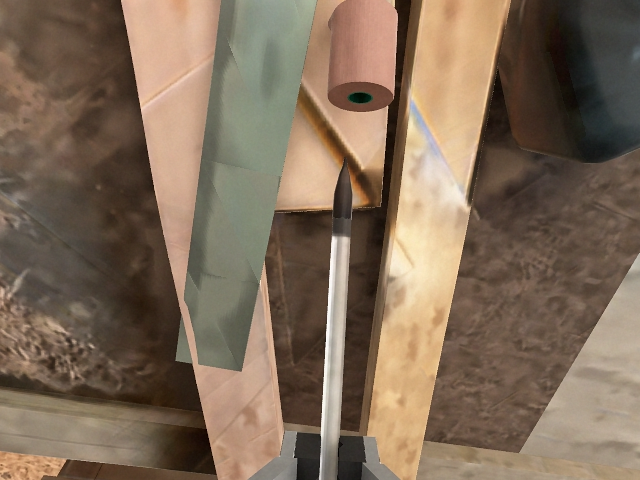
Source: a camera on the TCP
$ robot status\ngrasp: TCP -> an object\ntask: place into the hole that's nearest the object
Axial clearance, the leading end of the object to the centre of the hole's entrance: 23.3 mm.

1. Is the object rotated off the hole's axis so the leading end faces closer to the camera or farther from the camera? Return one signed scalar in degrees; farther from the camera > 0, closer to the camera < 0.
-3

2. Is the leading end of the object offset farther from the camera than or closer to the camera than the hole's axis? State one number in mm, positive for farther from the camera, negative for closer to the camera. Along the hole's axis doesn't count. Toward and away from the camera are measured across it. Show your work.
Leading end at x=345, y=157, hole at x=360, y=98
Gap along the axis ≈ 23.3 mm
Pushed straight in, it lands at x=348, y=101
Its miss has a component of 3.8 px farther from the camera
Scale that way ≈ 1.14 px/mm
Offset = 3.8 / 1.14 = 3.3 mm
Answer: 3.3

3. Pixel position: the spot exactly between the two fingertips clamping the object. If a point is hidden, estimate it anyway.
x=328, y=447

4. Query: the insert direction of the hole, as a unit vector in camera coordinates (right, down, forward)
[0.06, -0.99, 0.10]

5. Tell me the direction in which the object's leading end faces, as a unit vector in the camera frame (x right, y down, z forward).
[0.06, -1.00, 0.04]
